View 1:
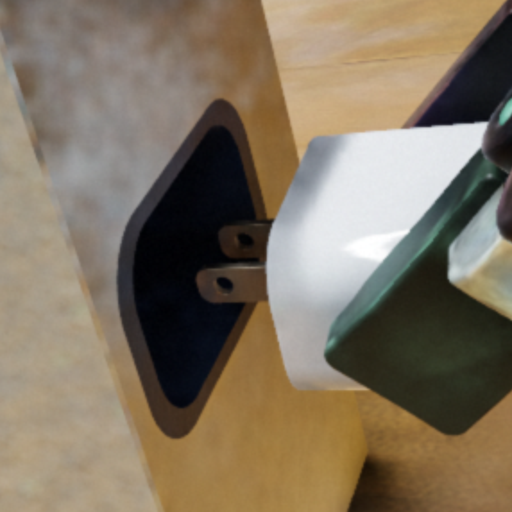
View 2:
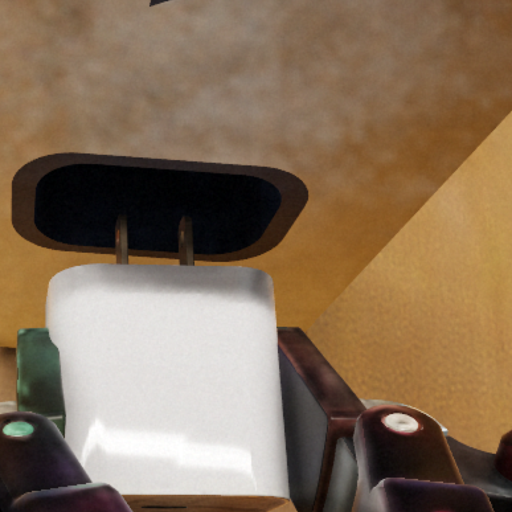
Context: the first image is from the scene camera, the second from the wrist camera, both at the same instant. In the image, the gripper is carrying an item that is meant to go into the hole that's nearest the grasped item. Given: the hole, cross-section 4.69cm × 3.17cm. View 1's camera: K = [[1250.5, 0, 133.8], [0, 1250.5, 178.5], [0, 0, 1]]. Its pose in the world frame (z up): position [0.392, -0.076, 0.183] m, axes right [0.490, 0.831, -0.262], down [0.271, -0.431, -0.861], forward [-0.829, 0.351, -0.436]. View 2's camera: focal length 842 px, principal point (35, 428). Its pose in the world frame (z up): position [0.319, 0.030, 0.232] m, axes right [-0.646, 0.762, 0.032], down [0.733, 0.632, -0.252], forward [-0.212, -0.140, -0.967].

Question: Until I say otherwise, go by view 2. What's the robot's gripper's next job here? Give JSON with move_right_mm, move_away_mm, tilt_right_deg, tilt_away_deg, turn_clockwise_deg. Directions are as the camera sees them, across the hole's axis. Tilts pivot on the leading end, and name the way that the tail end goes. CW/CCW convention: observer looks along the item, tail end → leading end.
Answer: {"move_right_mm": 0.0, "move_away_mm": -0.4, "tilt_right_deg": -4, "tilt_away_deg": -1, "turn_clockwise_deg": -1}
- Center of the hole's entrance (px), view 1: (203, 260)
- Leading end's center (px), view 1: (209, 261)
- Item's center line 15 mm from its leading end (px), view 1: (301, 257)
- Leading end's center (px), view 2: (152, 219)
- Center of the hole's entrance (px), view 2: (152, 213)
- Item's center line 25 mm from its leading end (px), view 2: (157, 338)
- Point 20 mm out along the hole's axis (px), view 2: (149, 307)
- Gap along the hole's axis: 1 mm
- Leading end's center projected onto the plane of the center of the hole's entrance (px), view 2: (152, 214)
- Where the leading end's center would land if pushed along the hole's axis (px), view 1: (203, 261)
